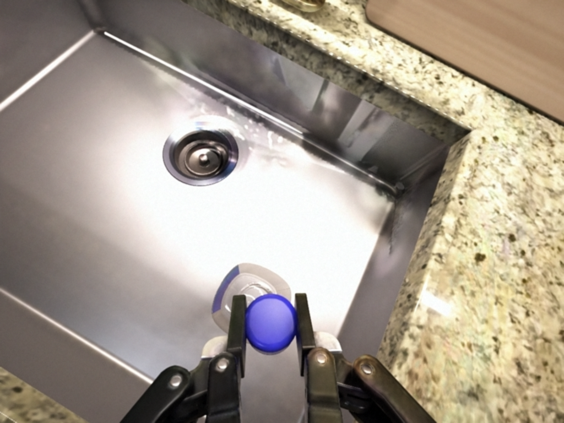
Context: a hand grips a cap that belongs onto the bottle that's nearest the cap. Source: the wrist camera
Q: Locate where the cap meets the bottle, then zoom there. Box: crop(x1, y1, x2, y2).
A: crop(170, 240, 330, 400)
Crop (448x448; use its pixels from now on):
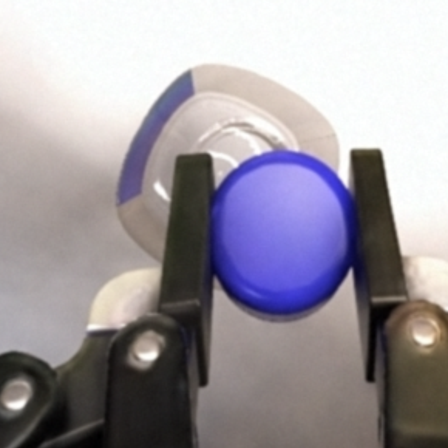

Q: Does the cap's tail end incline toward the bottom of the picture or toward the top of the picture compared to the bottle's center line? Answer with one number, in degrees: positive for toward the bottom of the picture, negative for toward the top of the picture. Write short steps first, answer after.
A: Leading end at [281, 244]
20 mm back along its center line: [282, 226]
If it were straight, that would be at [290, 255]
The difference has a component of 28.5 px toward the top of the picture
At about 5.62 px/mm, that's 28.5 / 5.62 = 5.1 mm
Its tail end leans asin(5.1 / 20) = 15° that way, so its leading end points toward the bottom of the picture
Final answer: -15

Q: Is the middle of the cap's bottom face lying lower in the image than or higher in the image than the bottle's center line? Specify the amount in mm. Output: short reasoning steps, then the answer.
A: Leading end at [281, 244], bottle at [242, 174]
Gap along the axis ≈ 21.2 mm
Pushed straight on, it lands at [273, 235]
Its miss has a component of 61.2 px toward the bottom of the picture
Scale that way ≈ 4.34 px/mm
Offset = 61.2 / 4.34 = 14.1 mm
Final answer: lower, 14.1 mm
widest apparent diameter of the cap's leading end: 149 px
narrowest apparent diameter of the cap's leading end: 137 px
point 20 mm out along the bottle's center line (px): [246, 176]
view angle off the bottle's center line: 3°
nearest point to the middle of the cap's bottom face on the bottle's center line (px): [246, 176]
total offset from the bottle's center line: 16.2 mm
